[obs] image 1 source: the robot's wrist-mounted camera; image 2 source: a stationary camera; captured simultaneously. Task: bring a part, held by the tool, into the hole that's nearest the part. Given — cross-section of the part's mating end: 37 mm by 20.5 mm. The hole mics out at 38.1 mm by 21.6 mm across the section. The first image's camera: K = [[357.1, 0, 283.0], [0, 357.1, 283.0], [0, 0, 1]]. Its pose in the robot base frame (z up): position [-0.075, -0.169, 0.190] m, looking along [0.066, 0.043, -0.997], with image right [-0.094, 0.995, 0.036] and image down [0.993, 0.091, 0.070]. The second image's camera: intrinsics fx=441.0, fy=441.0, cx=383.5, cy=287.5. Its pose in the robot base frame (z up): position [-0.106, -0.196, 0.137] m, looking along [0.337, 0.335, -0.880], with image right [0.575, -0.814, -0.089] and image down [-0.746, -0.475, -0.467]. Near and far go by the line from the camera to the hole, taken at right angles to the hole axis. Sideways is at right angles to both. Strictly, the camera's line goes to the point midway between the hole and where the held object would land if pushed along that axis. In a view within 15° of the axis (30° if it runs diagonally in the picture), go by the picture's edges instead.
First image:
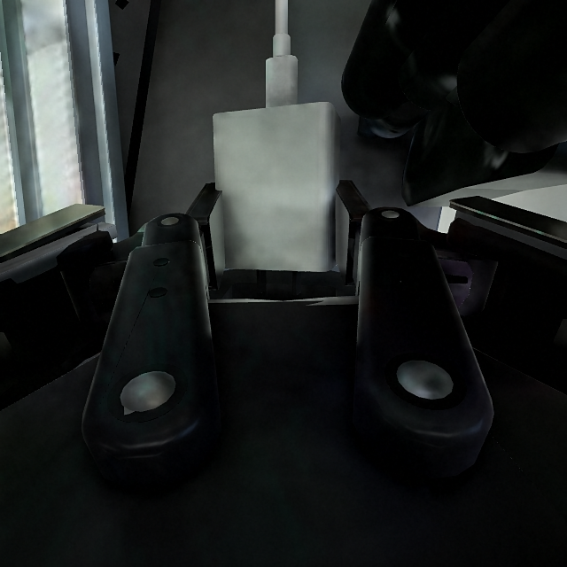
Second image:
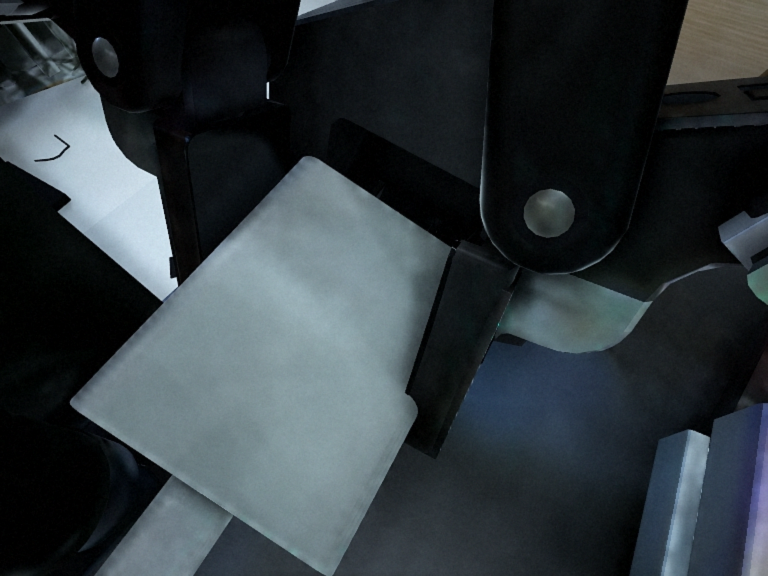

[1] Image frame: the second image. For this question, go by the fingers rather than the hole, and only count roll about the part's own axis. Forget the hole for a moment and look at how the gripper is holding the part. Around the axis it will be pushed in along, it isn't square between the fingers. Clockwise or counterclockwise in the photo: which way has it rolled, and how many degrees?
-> clockwise, 18 degrees

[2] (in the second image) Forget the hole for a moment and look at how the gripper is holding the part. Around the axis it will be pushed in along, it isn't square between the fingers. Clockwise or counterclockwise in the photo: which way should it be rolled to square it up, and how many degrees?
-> counterclockwise, 18 degrees

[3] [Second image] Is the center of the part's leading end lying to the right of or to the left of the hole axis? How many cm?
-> 0.02 cm right

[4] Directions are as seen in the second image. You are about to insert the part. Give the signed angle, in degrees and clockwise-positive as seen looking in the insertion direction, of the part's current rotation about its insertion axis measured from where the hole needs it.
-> +10°

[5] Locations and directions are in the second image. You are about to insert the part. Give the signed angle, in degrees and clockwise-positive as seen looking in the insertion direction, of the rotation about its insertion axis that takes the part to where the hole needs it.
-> -10°

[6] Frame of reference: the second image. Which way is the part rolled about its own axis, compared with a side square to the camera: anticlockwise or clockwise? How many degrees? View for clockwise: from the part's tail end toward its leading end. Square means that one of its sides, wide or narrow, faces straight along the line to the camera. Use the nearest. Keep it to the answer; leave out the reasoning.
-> 4° anticlockwise

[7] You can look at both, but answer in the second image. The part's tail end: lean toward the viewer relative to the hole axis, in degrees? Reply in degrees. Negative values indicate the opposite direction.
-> -11

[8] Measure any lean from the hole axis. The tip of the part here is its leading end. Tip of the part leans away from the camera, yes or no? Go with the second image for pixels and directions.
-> No
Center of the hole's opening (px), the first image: (279, 295)
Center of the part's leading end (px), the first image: (279, 293)
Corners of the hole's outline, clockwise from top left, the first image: (233, 281), (336, 286), (336, 312), (216, 306)
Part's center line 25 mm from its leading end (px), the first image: (278, 218)
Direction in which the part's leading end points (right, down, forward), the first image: [0.01, 0.99, 0.16]
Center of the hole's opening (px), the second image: (407, 206)
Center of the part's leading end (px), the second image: (407, 208)
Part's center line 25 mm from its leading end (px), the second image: (335, 309)
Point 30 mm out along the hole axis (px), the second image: (317, 307)
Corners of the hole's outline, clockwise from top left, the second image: (332, 111), (522, 211), (474, 289), (320, 201)
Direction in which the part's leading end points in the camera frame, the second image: [0.49, -0.74, 0.45]
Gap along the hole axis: 0.10 cm
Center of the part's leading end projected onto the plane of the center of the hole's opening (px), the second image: (409, 205)
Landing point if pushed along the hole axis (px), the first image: (279, 295)
